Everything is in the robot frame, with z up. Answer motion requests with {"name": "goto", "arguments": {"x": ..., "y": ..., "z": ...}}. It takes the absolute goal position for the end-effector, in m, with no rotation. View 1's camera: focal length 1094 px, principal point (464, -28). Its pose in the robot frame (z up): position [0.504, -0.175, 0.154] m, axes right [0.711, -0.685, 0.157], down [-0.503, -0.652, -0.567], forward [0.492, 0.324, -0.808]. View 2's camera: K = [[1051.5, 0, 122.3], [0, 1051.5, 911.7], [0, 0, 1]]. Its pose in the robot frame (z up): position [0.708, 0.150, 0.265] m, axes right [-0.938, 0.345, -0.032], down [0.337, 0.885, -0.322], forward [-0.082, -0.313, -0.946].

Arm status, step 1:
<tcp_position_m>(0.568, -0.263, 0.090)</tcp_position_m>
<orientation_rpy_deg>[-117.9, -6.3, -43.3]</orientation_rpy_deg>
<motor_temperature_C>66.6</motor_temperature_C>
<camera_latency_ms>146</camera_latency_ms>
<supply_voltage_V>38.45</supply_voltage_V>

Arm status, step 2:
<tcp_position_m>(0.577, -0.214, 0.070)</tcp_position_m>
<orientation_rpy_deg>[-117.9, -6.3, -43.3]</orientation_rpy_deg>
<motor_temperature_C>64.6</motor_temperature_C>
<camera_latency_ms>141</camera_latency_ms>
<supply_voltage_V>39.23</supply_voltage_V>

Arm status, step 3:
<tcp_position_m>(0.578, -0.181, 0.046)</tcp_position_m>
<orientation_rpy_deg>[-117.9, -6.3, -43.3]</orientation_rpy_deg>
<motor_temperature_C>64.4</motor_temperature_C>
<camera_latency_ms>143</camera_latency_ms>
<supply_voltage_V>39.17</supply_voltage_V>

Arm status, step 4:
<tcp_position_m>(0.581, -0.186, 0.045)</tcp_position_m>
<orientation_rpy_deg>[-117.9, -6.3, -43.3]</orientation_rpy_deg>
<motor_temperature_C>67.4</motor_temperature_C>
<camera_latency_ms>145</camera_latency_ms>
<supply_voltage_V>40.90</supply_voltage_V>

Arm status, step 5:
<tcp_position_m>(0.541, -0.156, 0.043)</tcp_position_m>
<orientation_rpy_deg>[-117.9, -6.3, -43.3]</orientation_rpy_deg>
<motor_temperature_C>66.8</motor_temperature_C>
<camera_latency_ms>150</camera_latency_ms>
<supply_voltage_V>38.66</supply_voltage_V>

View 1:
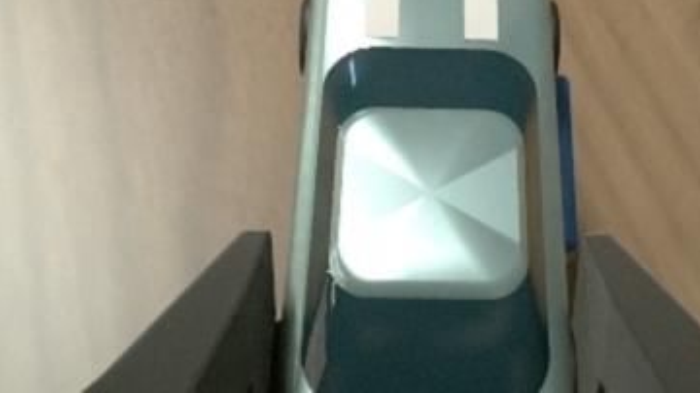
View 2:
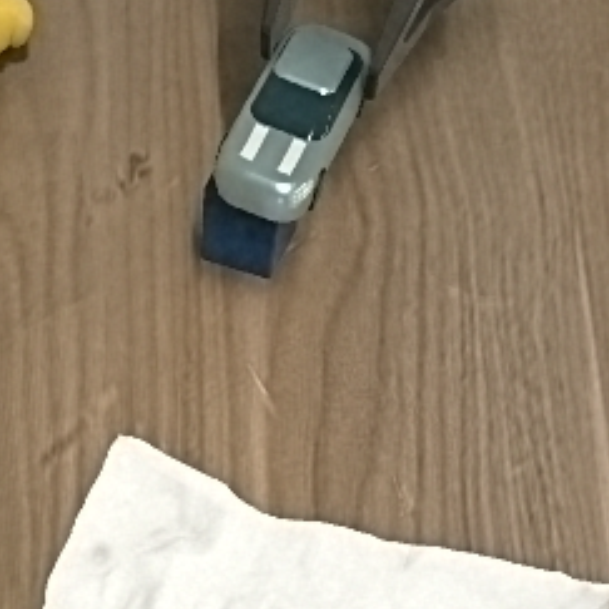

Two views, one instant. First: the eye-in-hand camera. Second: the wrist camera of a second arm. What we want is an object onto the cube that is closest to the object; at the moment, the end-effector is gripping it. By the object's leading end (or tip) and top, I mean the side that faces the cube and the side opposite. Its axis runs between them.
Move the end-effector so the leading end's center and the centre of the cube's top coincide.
{"name": "goto", "arguments": {"x": 0.554, "y": -0.154, "z": 0.039}}
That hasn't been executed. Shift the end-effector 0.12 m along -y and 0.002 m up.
{"name": "goto", "arguments": {"x": 0.541, "y": -0.276, "z": 0.045}}
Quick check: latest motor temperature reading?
66.8 C
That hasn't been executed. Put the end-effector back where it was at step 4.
{"name": "goto", "arguments": {"x": 0.581, "y": -0.186, "z": 0.045}}
